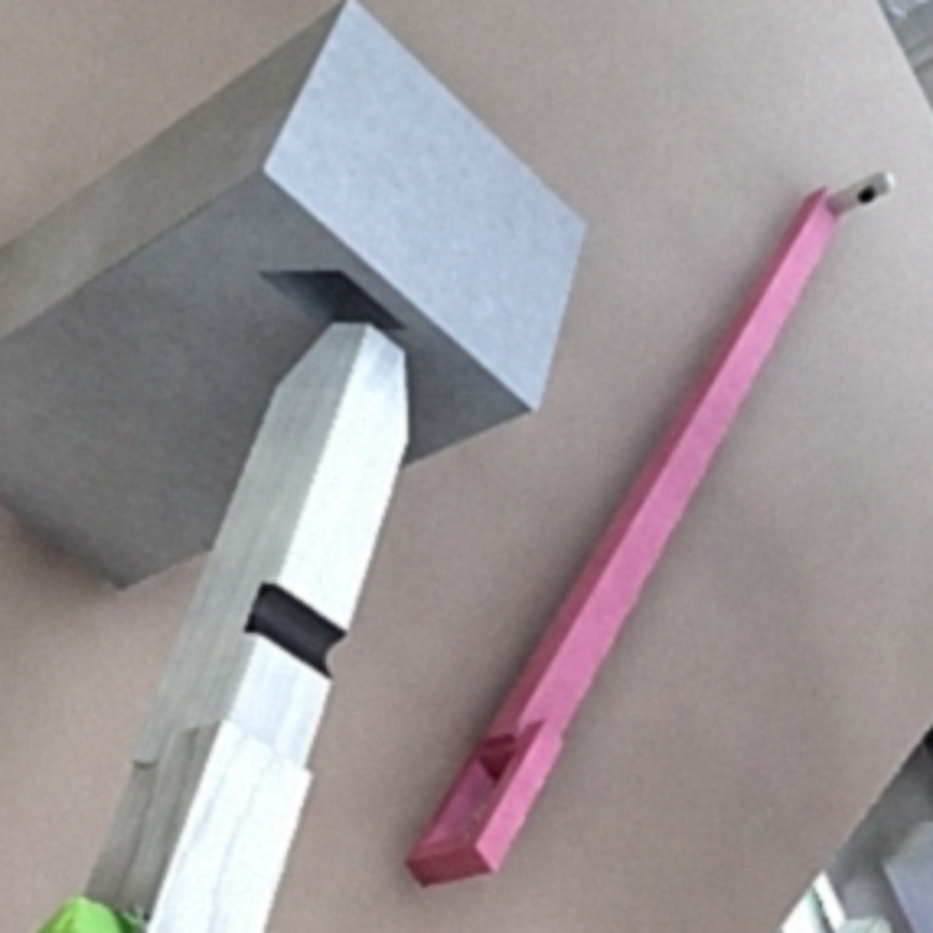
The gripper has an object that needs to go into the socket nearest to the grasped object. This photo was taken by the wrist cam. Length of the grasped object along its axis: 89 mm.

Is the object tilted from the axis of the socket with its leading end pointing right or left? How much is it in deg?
1° left
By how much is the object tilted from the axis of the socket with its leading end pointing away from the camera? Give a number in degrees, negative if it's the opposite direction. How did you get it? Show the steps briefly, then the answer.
If it were straight, the object would be seen about 51° from end-on
It's seen about 54° from end-on
Its tail end leans 54 - 51 = 3° farther from the camera, so its leading end points closer to the camera
Final answer: -3
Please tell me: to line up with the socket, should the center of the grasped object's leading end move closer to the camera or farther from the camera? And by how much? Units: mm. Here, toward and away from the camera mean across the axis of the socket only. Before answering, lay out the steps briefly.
Leading end at (369, 336), socket at (332, 300)
Gap along the axis ≈ 2.0 mm
Pushed straight in, it lands at (373, 324)
Its miss has a component of 7.3 px farther from the camera
Scale that way ≈ 5.12 px/mm
Offset = 7.3 / 5.12 = 1.4 mm
Final answer: 1.4 mm closer
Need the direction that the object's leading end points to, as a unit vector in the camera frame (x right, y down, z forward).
[0.23, -0.70, 0.68]
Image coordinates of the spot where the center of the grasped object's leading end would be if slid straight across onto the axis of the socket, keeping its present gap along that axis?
(328, 312)
